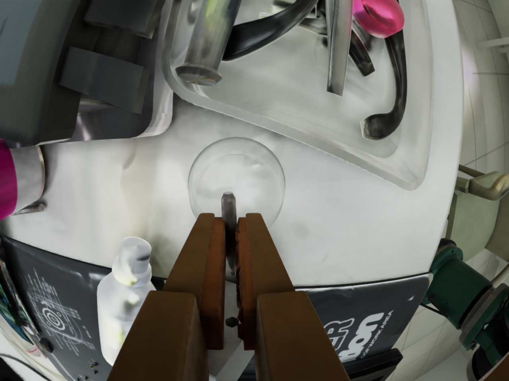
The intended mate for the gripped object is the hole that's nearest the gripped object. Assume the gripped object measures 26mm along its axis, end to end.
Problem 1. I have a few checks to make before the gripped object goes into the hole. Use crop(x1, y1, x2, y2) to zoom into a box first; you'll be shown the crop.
crop(140, 171, 350, 381)
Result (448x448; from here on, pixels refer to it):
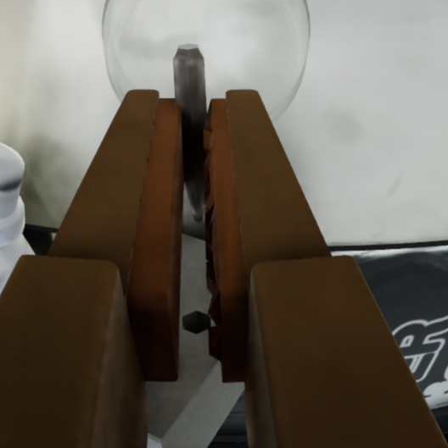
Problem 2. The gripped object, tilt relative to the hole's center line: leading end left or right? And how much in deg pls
Right, 1°
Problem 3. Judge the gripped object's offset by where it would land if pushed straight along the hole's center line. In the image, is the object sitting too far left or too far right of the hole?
Right
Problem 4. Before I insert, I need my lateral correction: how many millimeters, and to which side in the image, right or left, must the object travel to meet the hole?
1.6 mm, left
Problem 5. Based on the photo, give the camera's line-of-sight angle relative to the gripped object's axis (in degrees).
54°
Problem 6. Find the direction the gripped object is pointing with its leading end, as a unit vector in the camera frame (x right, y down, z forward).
[0.01, 0.96, 0.26]
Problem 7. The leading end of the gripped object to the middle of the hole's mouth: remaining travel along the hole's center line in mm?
23.1 mm
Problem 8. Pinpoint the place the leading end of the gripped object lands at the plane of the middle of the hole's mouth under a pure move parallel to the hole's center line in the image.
[205, 321]
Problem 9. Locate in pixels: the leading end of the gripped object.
[198, 219]
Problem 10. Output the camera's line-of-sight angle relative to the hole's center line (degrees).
41°
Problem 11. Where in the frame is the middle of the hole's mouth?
[196, 322]
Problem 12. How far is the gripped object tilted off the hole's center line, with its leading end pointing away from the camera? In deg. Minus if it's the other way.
0
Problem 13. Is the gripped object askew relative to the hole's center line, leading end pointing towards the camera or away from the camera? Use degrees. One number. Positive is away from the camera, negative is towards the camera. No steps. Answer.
0
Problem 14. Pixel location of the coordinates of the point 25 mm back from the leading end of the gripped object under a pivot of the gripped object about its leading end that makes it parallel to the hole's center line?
[190, 56]
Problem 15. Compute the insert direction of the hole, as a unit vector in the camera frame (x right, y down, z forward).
[0.00, 0.96, 0.27]
